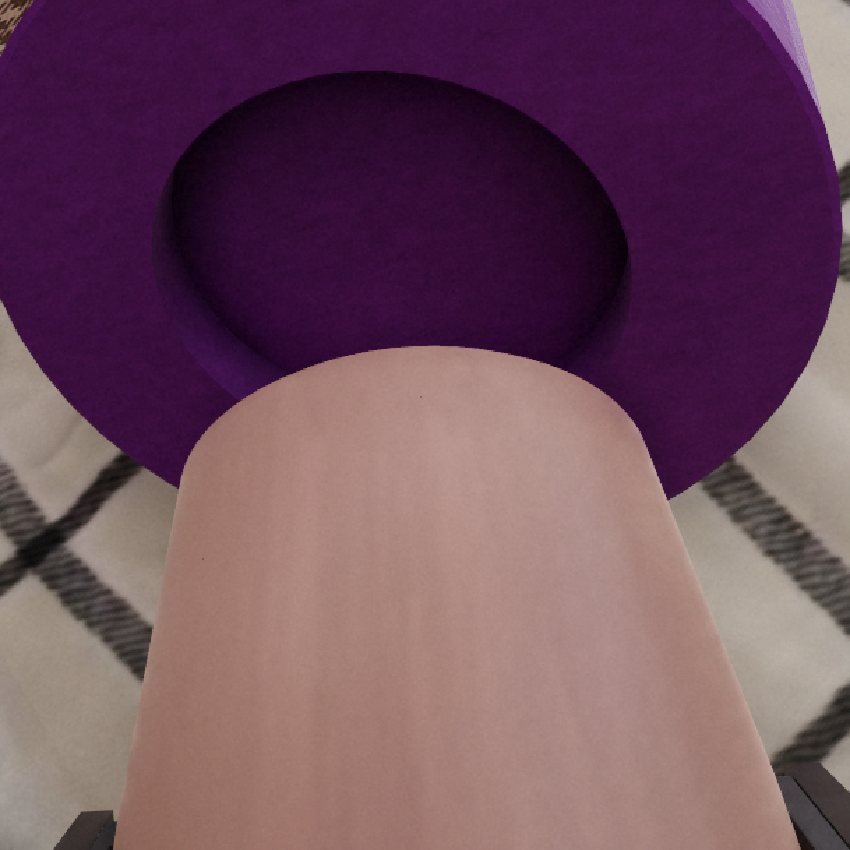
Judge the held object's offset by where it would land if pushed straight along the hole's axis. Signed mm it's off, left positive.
-7.6 mm
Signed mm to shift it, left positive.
7.6 mm
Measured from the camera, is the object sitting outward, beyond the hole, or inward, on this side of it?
Outward
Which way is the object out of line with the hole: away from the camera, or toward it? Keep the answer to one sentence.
It is out of line away from the camera.
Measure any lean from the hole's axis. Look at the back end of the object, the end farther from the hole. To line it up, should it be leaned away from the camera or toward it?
Toward it
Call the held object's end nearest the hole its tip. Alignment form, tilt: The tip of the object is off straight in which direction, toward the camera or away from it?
The tip is off straight by 5.9° toward the camera.
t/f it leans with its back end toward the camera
false
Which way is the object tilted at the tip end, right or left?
Left
